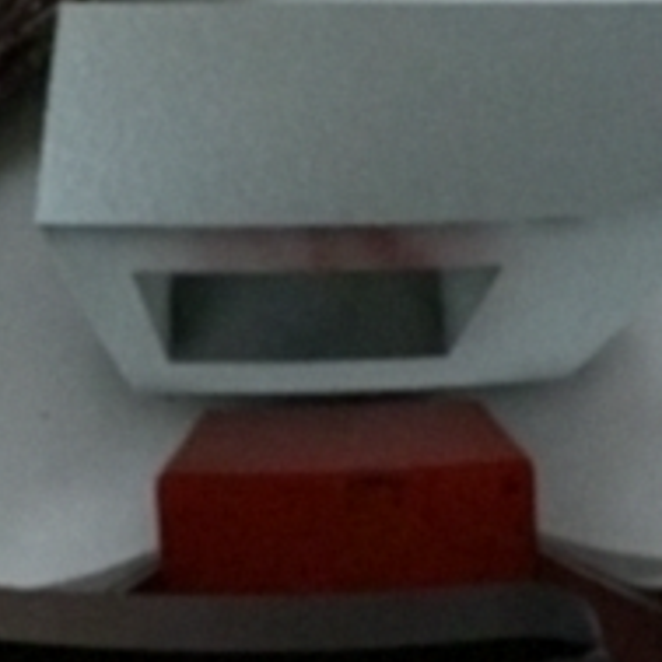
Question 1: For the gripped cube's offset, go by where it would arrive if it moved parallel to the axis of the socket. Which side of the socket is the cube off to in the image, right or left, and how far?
Right, 4 mm
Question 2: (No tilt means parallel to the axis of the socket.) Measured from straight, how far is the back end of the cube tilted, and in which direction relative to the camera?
22°, away from the camera
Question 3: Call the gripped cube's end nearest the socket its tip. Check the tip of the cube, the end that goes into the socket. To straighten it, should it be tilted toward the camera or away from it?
Away from it
